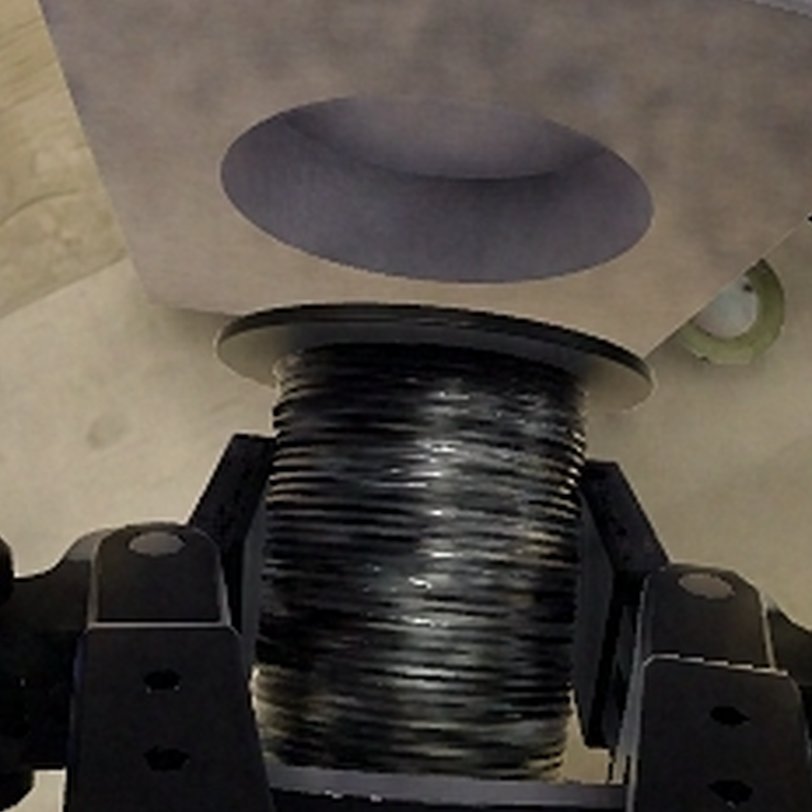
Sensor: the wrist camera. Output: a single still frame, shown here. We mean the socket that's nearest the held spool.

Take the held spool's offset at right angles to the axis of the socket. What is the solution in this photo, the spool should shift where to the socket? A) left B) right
A
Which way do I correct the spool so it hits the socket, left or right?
left
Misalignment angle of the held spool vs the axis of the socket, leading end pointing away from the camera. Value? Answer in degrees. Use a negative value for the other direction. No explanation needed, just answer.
-3
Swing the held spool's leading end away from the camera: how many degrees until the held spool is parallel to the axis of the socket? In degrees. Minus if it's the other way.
3
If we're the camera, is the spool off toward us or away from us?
toward us
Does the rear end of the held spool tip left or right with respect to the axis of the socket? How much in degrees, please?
0°
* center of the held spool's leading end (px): [434, 364]
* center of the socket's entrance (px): [435, 205]
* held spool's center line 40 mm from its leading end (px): [406, 685]
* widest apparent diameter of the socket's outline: 434 px
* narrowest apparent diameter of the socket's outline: 184 px
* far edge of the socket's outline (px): [428, 281]
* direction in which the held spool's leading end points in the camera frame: [0.08, -0.98, 0.18]
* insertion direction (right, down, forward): [0.08, -0.97, 0.24]
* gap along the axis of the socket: 2.3 cm
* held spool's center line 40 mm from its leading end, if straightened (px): [405, 686]
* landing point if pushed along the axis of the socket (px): [451, 199]
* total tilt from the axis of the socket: 3°
